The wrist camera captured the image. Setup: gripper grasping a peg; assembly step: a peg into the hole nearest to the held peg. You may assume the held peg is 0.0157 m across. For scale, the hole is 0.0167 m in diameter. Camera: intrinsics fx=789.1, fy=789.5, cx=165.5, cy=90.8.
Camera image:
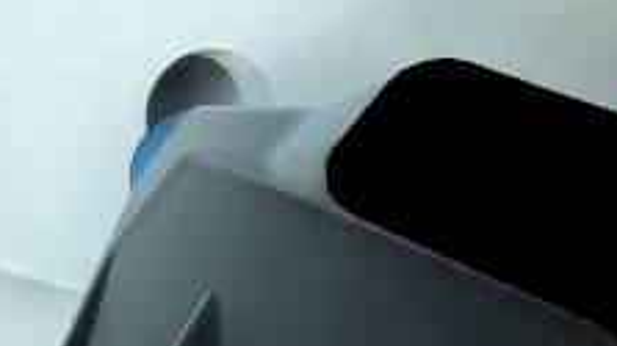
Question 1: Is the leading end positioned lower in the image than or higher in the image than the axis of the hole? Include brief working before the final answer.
Leading end at (193, 174), hole at (213, 117)
Gap along the axis ≈ 1.2 mm
Pushed straight in, it lands at (190, 173)
Its miss has a component of 60.2 px toward the bottom of the picture
Scale that way ≈ 8.18 px/mm
Offset = 60.2 / 8.18 = 7.4 mm
Answer: lower
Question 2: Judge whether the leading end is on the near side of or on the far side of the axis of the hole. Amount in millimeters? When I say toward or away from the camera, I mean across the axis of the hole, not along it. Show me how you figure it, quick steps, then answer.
Leading end at (193, 174), hole at (213, 117)
Gap along the axis ≈ 1.2 mm
Pushed straight in, it lands at (190, 173)
Its miss has a component of 6.1 px to the near side
Scale that way ≈ 7.86 px/mm
Offset = 6.1 / 7.86 = 0.8 mm
Answer: 0.8 mm to the near side
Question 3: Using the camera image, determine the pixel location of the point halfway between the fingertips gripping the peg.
(255, 181)
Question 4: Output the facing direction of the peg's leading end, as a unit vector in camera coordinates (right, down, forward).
[-0.21, -0.05, 0.98]
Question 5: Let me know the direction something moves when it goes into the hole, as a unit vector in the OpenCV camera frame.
[-0.22, -0.01, 0.98]
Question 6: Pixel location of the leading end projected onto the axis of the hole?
(216, 118)
